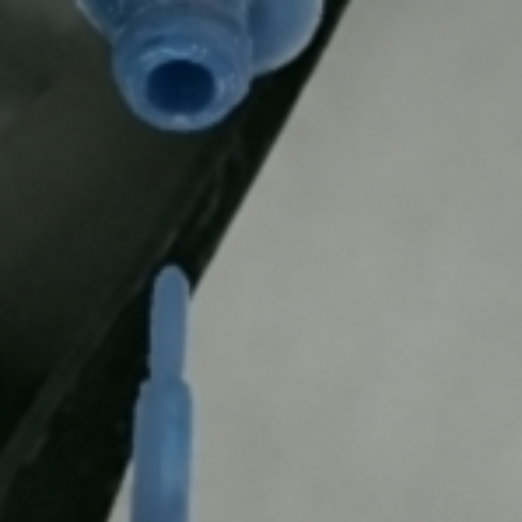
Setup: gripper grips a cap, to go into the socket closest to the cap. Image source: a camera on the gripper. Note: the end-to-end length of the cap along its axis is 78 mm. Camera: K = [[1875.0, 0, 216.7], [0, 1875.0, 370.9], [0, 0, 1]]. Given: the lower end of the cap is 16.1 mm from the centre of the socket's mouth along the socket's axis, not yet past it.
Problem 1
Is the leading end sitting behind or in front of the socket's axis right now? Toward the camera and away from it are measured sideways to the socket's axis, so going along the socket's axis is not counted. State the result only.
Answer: behind
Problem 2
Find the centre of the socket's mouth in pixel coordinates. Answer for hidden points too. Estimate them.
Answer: (180,87)
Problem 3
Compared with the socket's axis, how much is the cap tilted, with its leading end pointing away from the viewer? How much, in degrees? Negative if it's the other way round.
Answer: -1
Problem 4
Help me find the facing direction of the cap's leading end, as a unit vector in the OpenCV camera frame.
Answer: [0.02, -0.77, 0.63]
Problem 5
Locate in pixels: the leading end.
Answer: (172,270)
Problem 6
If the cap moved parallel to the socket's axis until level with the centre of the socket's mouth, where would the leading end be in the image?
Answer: (175,144)
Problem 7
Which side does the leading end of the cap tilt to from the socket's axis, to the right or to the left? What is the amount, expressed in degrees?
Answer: right, 1 deg
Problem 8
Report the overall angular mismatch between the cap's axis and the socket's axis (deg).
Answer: 1 deg
